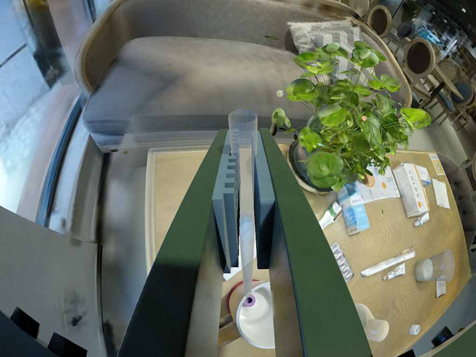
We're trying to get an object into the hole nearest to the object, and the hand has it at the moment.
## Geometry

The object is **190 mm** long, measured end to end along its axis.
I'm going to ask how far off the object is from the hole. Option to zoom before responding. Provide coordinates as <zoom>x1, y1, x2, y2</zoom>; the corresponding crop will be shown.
<zoom>200, 240, 300, 340</zoom>
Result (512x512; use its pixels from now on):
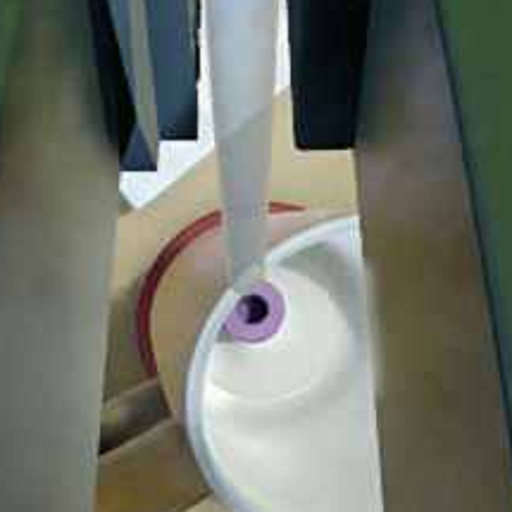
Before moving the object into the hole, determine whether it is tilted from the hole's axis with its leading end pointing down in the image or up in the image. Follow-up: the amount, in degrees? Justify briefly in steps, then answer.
Leading end at x=246, y=278
50 mm back along its center line: x=245, y=214
If it were straight, that would be at x=241, y=252
The difference has a component of 38.4 px up in the image
At about 6.19 px/mm, that's 38.4 / 6.19 = 6.2 mm
Its tail end leans asin(6.2 / 50) = 7° that way, so its leading end points down in the image
Answer: down, 7°
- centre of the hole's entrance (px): x=252, y=309
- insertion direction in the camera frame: [0.06, 0.60, 0.80]
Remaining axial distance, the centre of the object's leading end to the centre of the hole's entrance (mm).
Unclear from nearly end-on: probably 96 to 130 mm. A look from the side would help.
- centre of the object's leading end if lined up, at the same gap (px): x=245, y=279
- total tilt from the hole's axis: 7°
